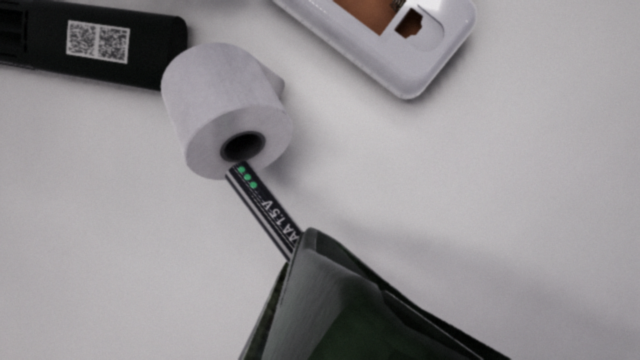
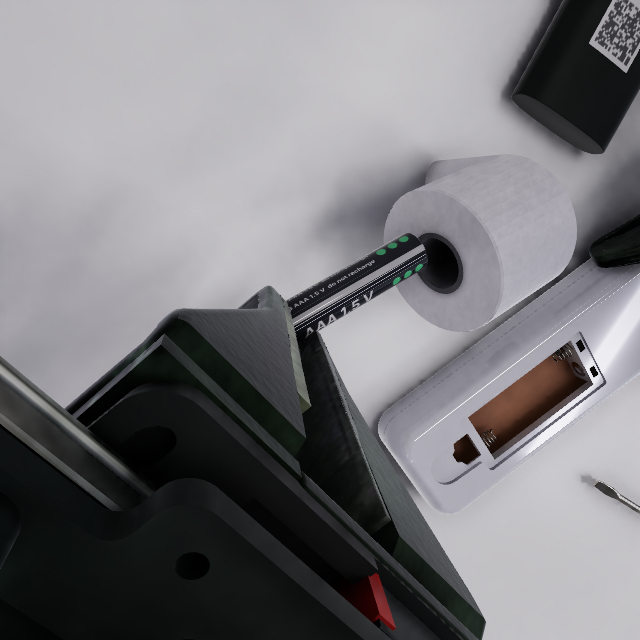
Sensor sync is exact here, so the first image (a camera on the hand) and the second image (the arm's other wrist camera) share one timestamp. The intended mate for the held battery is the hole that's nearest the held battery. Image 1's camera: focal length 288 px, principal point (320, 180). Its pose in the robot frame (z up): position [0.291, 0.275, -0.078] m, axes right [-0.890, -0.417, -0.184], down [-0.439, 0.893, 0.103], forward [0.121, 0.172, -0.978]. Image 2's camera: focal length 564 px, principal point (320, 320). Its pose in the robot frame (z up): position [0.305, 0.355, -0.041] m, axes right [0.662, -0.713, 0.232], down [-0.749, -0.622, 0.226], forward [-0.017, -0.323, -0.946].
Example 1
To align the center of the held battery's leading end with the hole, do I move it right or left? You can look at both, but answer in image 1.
right

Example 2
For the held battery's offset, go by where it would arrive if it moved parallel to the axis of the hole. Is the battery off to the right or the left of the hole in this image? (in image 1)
The left

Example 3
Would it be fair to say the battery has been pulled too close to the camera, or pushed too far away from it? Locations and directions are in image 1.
pushed

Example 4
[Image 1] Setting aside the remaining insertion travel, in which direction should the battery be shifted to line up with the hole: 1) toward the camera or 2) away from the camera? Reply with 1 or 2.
1

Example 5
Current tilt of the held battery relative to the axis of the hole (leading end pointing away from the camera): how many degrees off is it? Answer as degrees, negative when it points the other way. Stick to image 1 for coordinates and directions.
-9
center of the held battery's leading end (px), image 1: (236, 169)
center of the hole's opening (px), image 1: (243, 147)
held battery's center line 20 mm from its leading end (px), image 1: (269, 211)
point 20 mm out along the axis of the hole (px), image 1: (264, 191)
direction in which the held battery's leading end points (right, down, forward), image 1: [-0.63, -0.75, 0.21]
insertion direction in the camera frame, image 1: [-0.46, -0.80, 0.40]
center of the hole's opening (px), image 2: (436, 263)
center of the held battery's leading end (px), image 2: (416, 249)
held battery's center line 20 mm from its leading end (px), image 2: (352, 286)
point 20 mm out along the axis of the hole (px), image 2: (383, 293)
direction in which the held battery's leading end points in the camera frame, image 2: [0.83, -0.49, 0.26]
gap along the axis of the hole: 5.8 mm
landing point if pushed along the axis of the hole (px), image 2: (431, 241)
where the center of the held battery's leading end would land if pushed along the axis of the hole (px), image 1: (231, 157)
